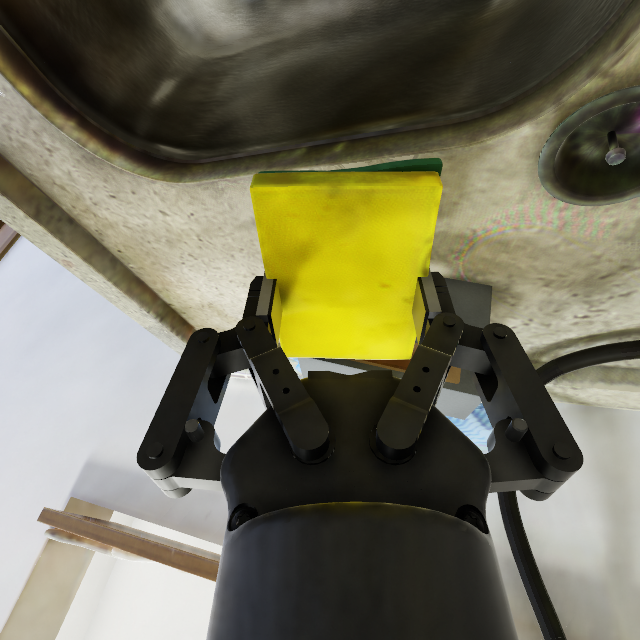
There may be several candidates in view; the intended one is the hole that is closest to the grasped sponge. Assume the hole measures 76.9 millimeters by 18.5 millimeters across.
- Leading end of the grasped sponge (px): [345, 349]
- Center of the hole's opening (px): [385, 352]
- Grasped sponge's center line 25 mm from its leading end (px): [345, 321]
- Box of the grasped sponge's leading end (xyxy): [283, 339, 410, 360]
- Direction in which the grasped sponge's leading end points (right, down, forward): [0.05, 0.68, 0.73]
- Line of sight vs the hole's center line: 26°
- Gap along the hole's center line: 16.7 mm
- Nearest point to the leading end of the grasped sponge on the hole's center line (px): [388, 340]
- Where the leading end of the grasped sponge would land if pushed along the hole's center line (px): [346, 361]
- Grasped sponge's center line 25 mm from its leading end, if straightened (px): [345, 329]

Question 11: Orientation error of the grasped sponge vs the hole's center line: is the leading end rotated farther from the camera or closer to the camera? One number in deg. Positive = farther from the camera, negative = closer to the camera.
-13

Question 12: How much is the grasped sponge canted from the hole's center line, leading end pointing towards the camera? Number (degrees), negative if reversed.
+13

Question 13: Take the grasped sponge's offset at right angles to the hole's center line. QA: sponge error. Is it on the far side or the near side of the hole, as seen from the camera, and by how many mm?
Near side, 8.8 mm

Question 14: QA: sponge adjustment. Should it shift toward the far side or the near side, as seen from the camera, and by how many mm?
Far side, 8.8 mm

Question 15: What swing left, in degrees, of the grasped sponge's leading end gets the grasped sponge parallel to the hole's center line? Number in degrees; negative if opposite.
+1

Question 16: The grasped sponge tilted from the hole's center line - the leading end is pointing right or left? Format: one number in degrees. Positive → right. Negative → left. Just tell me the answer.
+1

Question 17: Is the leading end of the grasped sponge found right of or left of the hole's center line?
Left

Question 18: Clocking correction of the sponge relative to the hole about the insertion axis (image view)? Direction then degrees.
CW 13 deg
